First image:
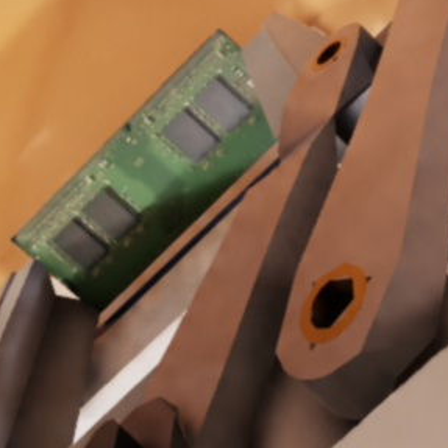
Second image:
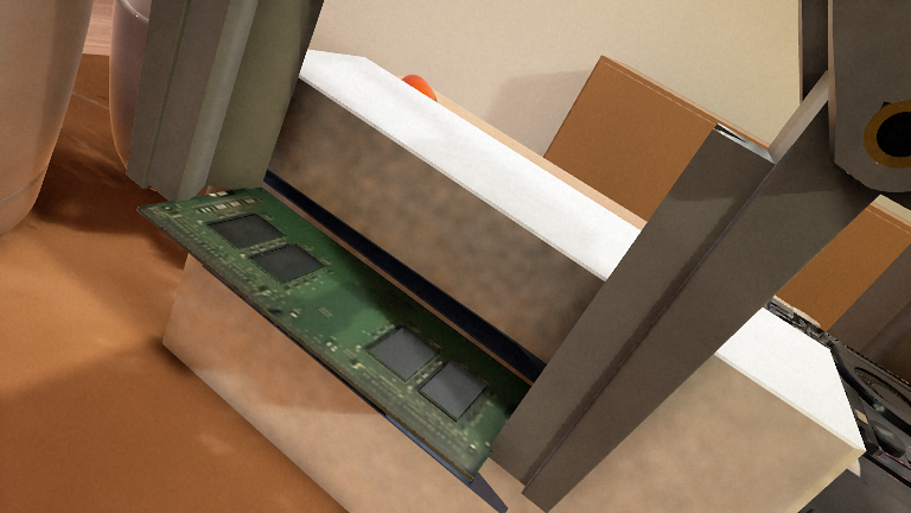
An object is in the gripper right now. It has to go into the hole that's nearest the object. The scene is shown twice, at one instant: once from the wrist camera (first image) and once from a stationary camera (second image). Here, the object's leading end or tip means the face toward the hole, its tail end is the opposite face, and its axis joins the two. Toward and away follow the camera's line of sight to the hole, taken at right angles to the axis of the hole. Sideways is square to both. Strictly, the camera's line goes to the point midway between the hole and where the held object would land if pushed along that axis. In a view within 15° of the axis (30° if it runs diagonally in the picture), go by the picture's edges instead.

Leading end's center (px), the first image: (201, 215)
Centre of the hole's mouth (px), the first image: (212, 224)
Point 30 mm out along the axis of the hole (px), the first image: (119, 138)
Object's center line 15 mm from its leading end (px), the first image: (155, 173)
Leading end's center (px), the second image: (386, 280)
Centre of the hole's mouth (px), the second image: (394, 266)
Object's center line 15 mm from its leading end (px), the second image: (340, 304)
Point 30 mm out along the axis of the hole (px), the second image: (292, 312)
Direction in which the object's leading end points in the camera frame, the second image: [0.43, -0.23, 0.87]
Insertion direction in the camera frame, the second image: [0.44, -0.23, 0.87]
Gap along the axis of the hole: 2.8 mm
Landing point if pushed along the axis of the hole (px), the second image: (394, 277)
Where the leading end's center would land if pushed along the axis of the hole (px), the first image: (209, 222)
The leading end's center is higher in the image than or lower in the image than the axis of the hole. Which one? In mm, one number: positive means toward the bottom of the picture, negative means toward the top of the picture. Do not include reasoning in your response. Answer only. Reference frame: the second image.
2.0
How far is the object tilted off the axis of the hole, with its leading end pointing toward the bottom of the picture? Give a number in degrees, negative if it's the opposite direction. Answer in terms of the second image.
-0.6
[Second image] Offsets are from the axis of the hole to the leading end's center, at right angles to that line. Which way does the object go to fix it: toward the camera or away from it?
Toward the camera, 1.3 mm.
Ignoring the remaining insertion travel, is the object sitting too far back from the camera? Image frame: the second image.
Yes.
